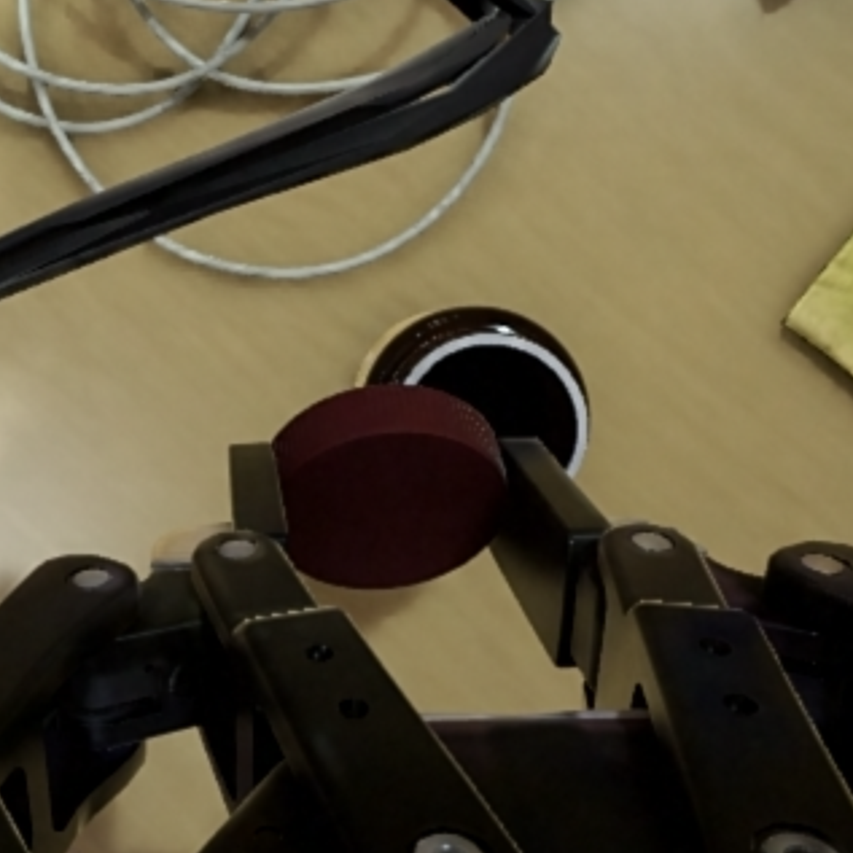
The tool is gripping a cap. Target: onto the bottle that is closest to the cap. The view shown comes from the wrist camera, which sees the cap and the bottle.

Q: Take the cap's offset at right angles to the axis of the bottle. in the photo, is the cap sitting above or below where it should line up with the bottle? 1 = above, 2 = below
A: 2
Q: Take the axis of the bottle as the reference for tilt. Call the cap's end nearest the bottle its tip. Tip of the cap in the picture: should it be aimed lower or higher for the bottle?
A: lower
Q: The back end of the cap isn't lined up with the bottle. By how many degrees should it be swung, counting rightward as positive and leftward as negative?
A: -7°
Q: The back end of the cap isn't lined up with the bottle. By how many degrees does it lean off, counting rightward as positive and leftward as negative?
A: +7°
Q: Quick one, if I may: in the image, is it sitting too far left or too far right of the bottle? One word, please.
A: left
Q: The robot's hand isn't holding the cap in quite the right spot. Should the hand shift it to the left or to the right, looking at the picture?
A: It should shift it to the right.
